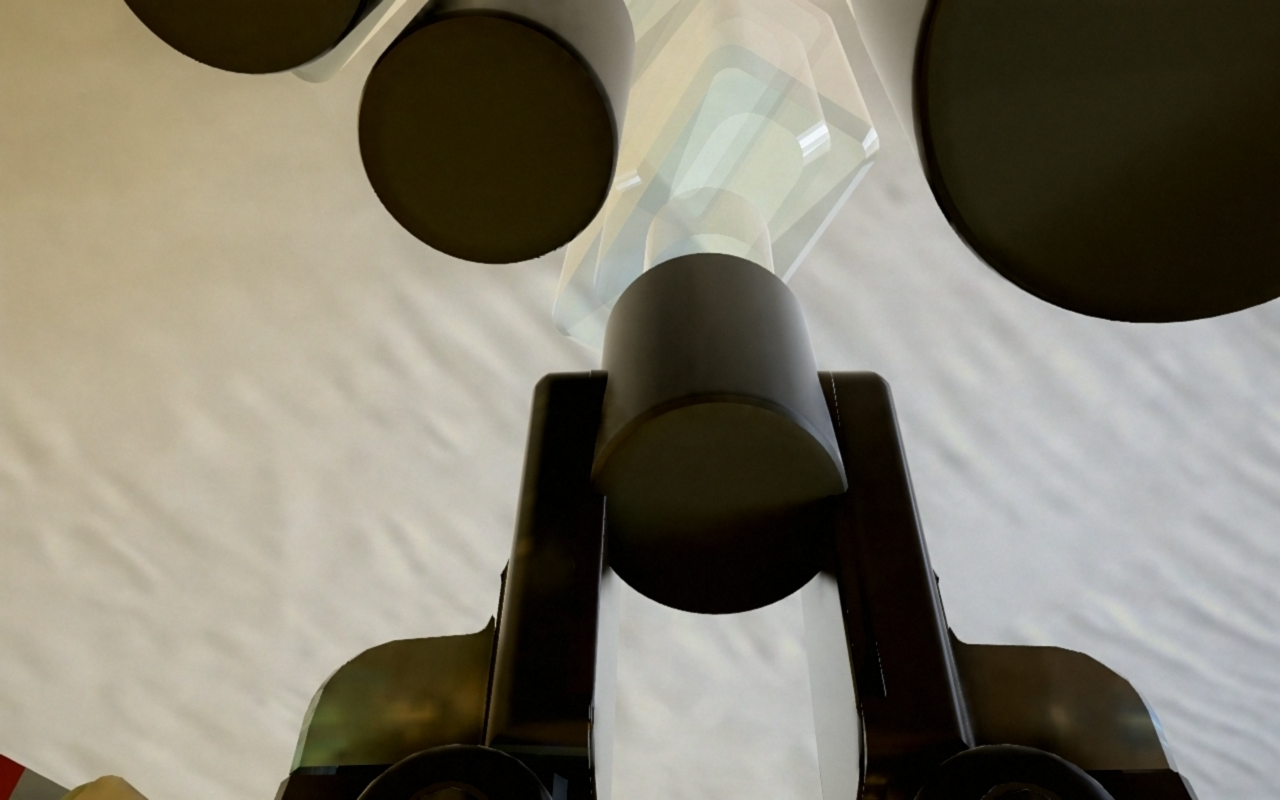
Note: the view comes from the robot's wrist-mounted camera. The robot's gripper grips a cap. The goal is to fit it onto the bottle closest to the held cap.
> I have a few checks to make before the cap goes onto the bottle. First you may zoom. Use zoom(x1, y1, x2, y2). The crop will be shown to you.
zoom(370, 150, 880, 660)
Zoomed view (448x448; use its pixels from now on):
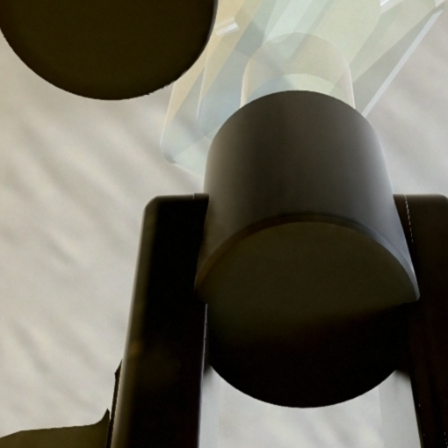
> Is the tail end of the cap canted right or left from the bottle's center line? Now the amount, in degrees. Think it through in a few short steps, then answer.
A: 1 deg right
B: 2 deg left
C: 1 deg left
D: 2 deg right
Leading end at [295, 174]
20 mm back along its center line: [302, 273]
If it were straight, that would be at [296, 281]
The difference has a component of 6.2 px right
At about 11.19 px/mm, that's 6.2 / 11.19 = 0.6 mm
Its tail end leans asin(0.6 / 20) = 2° that way, so its leading end points left
Answer: D
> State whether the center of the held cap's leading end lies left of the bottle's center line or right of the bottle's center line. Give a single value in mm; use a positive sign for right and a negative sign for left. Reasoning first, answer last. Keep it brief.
Leading end at [295, 174], bottle at [297, 128]
Gap along the axis ≈ 1.4 mm
Pushed straight on, it lands at [295, 168]
Its miss has a component of 2.6 px left
Scale that way ≈ 9.42 px/mm
Offset = 2.6 / 9.42 = 0.3 mm
Answer: -0.3
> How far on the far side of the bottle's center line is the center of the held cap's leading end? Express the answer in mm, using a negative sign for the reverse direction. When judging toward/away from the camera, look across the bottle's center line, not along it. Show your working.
Leading end at [295, 174], bottle at [297, 128]
Gap along the axis ≈ 1.4 mm
Pushed straight on, it lands at [295, 168]
Its miss has a component of 40.0 px farther from the camera
Scale that way ≈ 8.38 px/mm
Offset = 40.0 / 8.38 = 4.8 mm
Answer: 4.8
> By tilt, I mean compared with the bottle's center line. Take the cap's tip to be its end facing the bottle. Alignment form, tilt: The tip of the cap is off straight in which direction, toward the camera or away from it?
The tip is off straight by 2° away from the camera.
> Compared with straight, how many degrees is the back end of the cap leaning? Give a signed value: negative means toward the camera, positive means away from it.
-2°
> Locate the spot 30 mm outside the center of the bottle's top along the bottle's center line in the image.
[299, 294]
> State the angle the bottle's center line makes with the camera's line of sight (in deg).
26 deg
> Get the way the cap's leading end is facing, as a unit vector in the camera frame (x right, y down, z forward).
[0.02, -0.48, 0.88]
